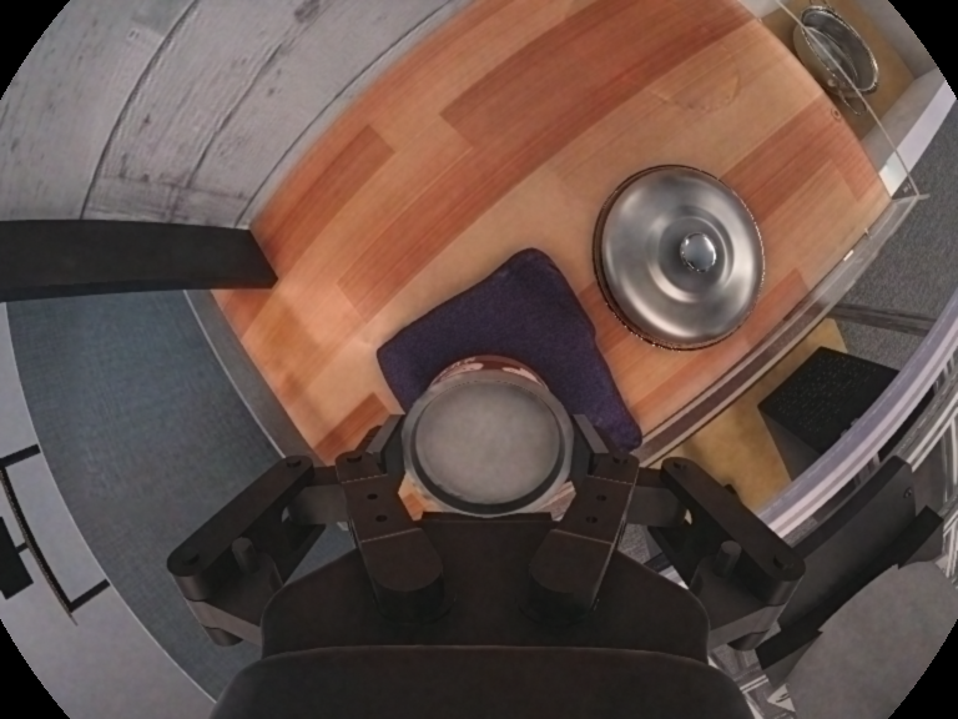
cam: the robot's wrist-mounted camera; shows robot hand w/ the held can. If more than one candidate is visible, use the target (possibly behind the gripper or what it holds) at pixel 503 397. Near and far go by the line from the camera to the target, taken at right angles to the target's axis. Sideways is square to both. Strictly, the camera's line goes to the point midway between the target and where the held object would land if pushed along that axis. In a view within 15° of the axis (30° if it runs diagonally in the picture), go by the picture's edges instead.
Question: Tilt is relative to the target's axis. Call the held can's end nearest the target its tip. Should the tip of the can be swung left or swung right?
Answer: It should be swung right.

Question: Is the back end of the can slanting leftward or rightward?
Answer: It slants rightward.

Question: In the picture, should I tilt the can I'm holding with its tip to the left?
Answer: No

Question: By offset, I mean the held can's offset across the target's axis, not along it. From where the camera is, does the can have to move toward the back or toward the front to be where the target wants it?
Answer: front

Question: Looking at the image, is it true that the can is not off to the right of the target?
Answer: Yes
